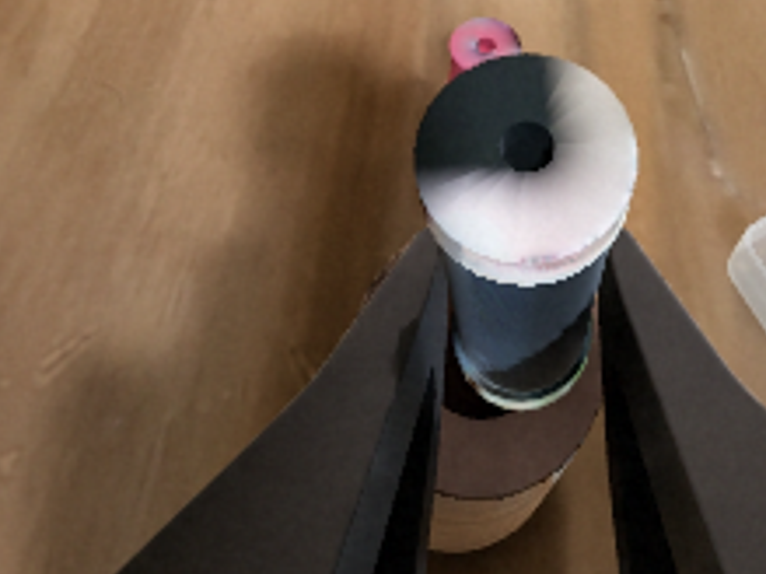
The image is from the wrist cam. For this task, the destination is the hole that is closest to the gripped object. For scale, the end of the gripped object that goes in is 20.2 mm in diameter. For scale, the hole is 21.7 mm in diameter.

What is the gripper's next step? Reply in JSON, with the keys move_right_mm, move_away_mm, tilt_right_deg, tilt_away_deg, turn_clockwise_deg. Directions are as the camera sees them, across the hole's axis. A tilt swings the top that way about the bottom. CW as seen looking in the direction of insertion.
{"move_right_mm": -5.3, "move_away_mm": 1.6, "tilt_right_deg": 6, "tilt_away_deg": 6, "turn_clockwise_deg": 0}
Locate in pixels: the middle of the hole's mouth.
(482, 342)
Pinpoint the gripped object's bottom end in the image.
(522, 331)
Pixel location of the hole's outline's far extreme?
(504, 278)
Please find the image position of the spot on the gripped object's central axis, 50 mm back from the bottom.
(524, 198)
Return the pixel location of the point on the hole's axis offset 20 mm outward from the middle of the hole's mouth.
(495, 297)
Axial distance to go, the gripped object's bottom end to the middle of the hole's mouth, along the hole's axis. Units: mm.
15.7 mm
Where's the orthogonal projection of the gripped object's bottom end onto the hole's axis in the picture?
(492, 307)
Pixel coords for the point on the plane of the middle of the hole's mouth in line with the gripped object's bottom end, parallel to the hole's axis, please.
(510, 365)
